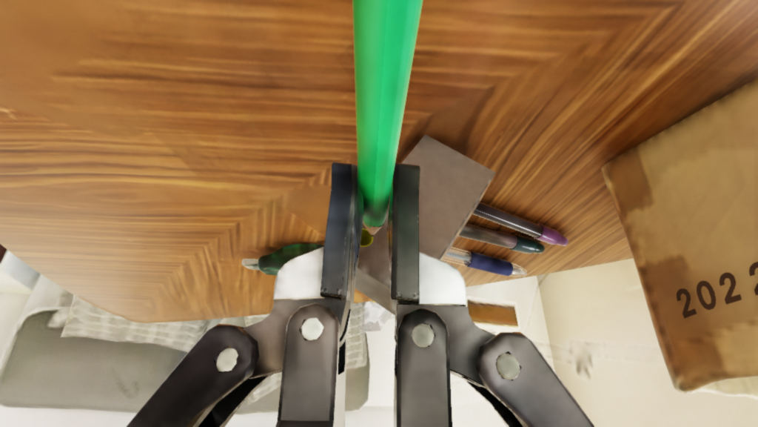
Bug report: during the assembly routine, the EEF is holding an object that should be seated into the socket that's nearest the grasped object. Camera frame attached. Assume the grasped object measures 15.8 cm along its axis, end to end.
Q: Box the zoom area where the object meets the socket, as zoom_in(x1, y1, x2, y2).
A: zoom_in(330, 170, 430, 270)
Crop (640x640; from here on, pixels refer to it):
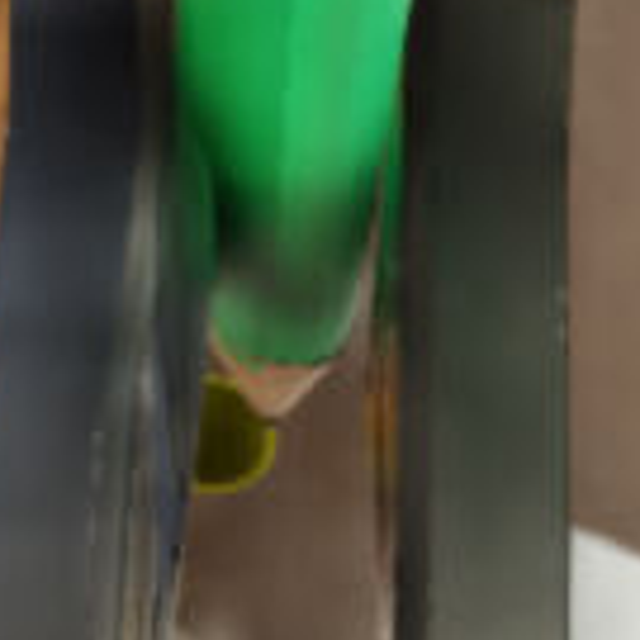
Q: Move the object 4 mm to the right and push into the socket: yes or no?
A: No. That move goes the wrong way. Swing the object's tail end 11 degrees away from the viewer, pivoting on its leading end. Shift the object 4 mm to the left. Then push it straight in.
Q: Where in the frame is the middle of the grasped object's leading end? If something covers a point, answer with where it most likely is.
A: [268, 423]
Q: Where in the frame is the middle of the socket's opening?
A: [207, 433]
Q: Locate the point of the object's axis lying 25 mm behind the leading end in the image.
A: [278, 287]
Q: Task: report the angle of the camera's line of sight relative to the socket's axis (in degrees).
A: 27 degrees
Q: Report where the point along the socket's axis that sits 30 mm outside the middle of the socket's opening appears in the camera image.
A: [223, 170]
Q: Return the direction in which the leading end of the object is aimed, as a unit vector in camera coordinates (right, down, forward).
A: [-0.04, 0.34, 0.94]
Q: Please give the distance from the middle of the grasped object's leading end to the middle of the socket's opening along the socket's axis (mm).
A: 2 mm
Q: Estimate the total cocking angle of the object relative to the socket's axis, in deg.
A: 11 degrees
